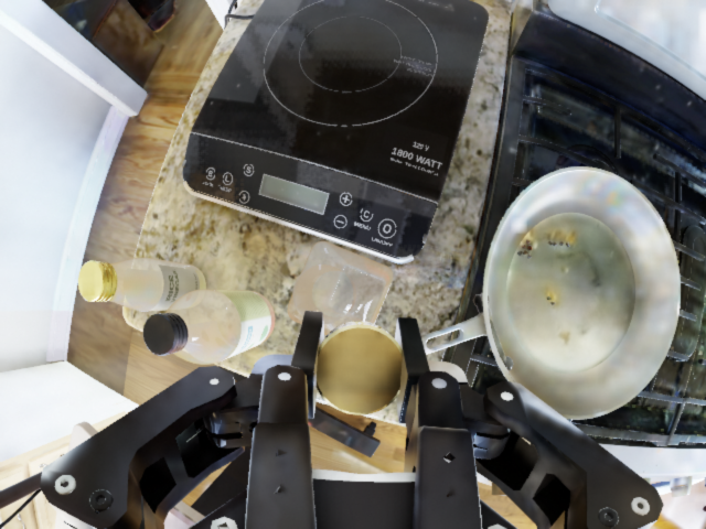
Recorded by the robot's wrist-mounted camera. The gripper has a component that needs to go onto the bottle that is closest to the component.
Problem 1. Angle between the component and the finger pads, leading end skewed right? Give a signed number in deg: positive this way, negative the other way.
0
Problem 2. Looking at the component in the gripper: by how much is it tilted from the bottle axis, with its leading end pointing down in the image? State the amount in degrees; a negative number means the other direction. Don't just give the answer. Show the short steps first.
Leading end at (358, 362)
10 mm back along its center line: (359, 367)
If it were straight, that would be at (357, 367)
The difference has a component of 0.2 px up in the image
At about 2.81 px/mm, that's 0.2 / 2.81 = 0.1 mm
Its rear end leans asin(0.1 / 10) = 1° that way, so its leading end points down in the image
=> 1
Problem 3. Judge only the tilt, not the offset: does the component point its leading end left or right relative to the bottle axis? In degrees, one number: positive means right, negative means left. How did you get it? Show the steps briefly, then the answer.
Leading end at (358, 362)
10 mm back along its center line: (359, 367)
If it were straight, that would be at (357, 367)
The difference has a component of 2.3 px right
At about 2.92 px/mm, that's 2.3 / 2.92 = 0.8 mm
Its rear end leans asin(0.8 / 10) = 5° that way, so its leading end points left
=> -5
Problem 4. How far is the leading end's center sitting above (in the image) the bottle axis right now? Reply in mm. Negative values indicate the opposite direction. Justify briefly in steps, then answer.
Leading end at (358, 362), bottle at (322, 294)
Gap along the axis ≈ 13.4 mm
Pushed straight on, it lands at (360, 355)
Its miss has a component of 61.1 px down in the image
Scale that way ≈ 2.44 px/mm
Offset = 61.1 / 2.44 = 25.0 mm
=> -25.0
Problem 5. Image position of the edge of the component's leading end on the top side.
(358, 320)
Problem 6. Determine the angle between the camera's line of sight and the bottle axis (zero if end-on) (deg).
9
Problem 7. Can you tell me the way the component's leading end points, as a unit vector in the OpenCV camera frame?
[-0.01, 0.08, 1.00]
